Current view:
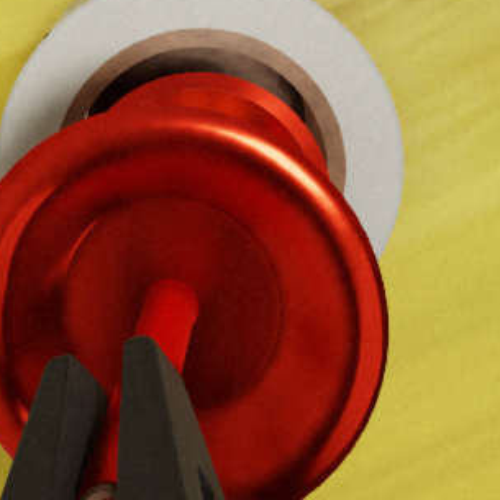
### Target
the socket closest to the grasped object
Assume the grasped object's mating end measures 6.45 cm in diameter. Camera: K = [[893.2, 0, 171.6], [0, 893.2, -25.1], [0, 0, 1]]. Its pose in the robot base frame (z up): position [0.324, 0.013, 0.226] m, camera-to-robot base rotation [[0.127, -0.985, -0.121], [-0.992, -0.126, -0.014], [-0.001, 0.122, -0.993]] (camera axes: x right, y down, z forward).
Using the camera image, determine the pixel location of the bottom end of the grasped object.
x=201, y=199
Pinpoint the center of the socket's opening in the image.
x=199, y=172
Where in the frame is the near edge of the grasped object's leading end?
x=191, y=71
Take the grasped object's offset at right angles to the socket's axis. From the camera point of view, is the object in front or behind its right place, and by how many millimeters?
Behind, 5.1 mm
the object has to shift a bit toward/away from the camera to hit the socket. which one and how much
toward, 5.1 mm
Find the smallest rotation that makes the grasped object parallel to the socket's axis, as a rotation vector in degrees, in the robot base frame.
[7, -5, 0]
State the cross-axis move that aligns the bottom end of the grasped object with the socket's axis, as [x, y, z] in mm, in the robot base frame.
[5.0, 0.9, 0.0]
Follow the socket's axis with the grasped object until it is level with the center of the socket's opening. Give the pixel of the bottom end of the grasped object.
x=200, y=191
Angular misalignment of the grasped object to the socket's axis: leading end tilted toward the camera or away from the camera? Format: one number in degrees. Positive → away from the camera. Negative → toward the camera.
6
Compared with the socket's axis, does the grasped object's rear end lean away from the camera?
No
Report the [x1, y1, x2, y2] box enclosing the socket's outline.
[73, 47, 327, 292]
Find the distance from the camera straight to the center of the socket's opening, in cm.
23.5 cm
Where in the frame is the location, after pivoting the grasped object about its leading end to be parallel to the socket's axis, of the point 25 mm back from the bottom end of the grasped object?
x=205, y=240
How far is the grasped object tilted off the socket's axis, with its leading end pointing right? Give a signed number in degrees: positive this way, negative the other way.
6
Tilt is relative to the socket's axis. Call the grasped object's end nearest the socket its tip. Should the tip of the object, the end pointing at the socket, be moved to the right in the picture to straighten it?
No
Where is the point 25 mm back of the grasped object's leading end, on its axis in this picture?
x=192, y=230
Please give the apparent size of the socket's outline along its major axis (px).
255
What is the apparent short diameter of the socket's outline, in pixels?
244
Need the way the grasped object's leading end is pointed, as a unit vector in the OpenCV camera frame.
[0.11, -0.03, 0.99]
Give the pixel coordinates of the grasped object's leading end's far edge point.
x=211, y=326
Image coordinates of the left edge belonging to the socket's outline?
x=72, y=182
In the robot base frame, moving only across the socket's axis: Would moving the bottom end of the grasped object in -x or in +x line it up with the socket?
+x
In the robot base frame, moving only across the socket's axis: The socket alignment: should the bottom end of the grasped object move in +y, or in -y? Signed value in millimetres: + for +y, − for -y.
0.9
